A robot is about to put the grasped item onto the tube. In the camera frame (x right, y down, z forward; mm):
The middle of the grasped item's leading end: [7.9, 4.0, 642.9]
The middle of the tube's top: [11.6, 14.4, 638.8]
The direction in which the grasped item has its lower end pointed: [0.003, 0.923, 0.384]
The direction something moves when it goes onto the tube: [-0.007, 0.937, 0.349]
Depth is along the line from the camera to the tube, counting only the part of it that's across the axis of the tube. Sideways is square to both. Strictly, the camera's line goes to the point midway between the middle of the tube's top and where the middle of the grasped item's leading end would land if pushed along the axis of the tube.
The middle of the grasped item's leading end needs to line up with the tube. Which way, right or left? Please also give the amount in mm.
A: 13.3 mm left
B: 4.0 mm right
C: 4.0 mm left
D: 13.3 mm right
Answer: B
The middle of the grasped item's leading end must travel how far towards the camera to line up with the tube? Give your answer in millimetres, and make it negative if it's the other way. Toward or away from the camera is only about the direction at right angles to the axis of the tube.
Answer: 7.4
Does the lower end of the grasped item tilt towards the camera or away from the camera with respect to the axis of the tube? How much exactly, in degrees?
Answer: away, 2°
